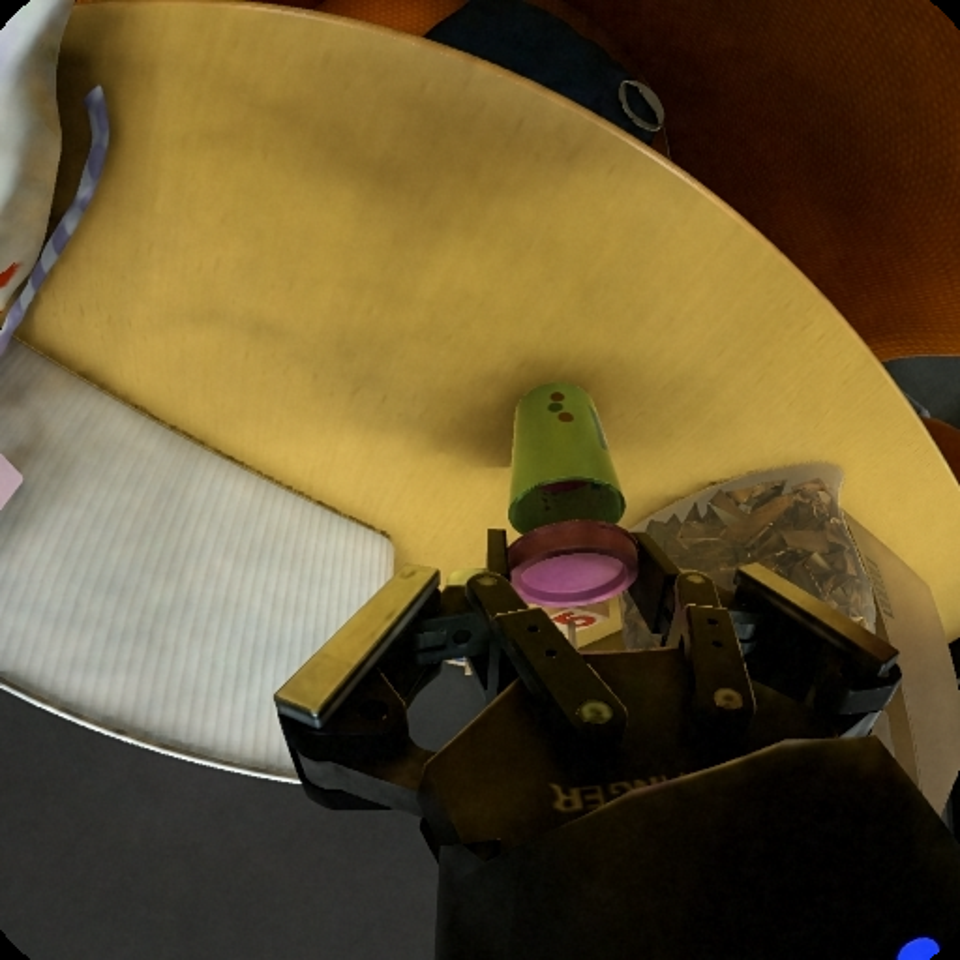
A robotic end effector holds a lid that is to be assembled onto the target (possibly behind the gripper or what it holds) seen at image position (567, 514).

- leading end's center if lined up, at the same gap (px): (571, 555)
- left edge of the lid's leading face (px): (503, 565)
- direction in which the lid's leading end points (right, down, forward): [0.01, -0.77, 0.63]

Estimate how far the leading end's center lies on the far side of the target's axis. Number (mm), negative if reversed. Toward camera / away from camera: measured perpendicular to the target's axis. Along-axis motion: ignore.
2
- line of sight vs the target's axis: 56.8 degrees
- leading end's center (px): (570, 557)

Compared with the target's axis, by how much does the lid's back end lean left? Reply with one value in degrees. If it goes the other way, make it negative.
-0.8
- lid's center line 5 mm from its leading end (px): (572, 570)
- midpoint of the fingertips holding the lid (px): (566, 552)

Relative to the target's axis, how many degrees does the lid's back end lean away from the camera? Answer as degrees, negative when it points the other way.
-1.1
